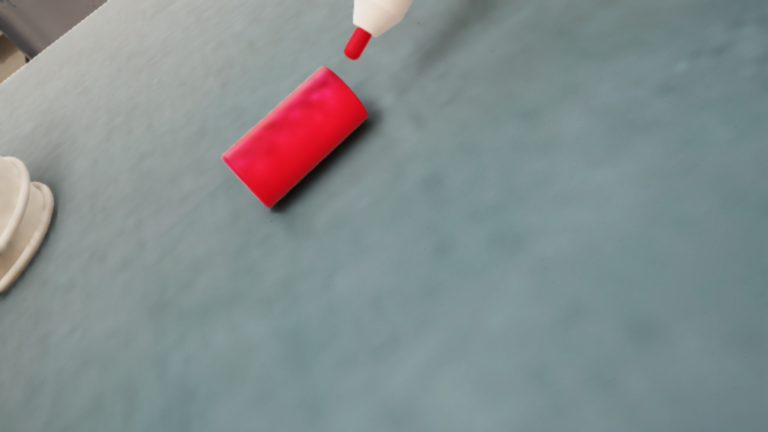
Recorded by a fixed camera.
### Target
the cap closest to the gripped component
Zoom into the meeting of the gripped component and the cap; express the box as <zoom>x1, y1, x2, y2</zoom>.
<zoom>280, 0, 420, 140</zoom>
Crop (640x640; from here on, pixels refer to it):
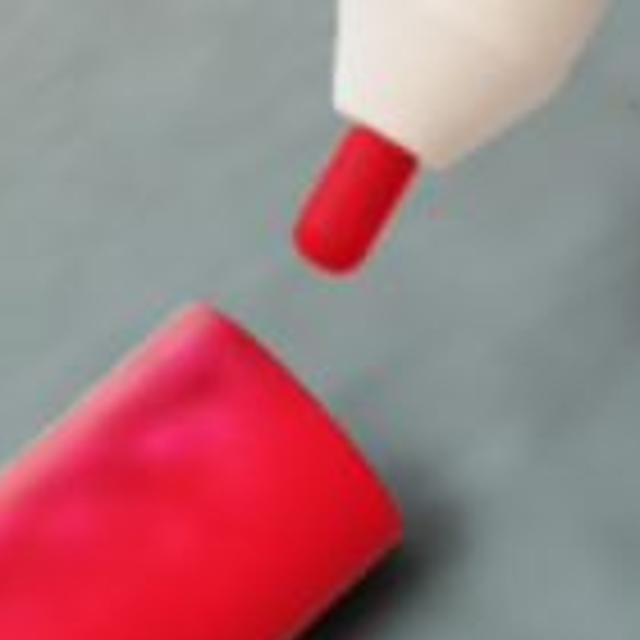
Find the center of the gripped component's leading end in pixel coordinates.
(314, 265)
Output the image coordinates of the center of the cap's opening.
(298, 418)
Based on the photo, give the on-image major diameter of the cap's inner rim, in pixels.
275 px
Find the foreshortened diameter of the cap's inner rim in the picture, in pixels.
44 px
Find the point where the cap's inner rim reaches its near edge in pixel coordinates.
(316, 404)
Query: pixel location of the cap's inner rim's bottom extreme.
(390, 520)
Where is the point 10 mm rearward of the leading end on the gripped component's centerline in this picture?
(417, 85)
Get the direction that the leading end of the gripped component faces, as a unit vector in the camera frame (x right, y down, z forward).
[-0.50, 0.86, 0.12]
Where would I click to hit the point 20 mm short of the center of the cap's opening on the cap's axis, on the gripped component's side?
(588, 152)
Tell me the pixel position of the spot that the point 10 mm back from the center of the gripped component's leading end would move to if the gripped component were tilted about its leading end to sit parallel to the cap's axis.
(463, 130)
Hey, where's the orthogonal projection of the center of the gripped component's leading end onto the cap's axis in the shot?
(371, 351)
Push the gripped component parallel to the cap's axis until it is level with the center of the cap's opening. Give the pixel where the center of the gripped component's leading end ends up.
(240, 333)
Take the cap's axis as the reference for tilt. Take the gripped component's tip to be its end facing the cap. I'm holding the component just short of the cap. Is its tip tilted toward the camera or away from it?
Away from the camera.
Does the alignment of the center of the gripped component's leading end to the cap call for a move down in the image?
yes
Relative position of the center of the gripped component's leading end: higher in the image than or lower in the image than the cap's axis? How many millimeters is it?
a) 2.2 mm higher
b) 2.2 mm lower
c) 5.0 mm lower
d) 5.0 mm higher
d
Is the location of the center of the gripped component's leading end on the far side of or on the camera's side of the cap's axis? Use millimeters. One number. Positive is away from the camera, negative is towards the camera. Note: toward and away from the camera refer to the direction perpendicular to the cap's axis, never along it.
-4.1
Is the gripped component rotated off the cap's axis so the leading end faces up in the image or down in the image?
down
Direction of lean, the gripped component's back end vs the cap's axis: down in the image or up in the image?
up
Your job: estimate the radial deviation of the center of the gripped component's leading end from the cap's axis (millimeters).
6.4 mm
